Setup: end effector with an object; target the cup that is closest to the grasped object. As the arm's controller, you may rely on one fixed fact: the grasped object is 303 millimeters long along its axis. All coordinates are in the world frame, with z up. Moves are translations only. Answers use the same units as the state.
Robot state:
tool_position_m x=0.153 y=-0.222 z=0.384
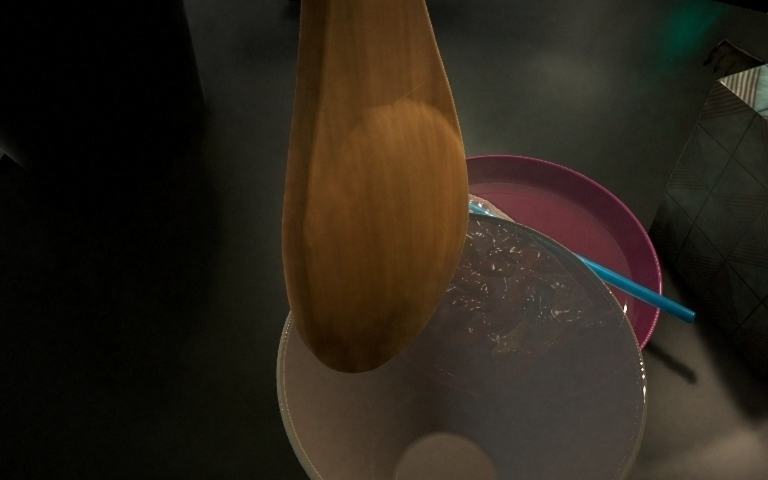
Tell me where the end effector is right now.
x=0.153 y=-0.222 z=0.384
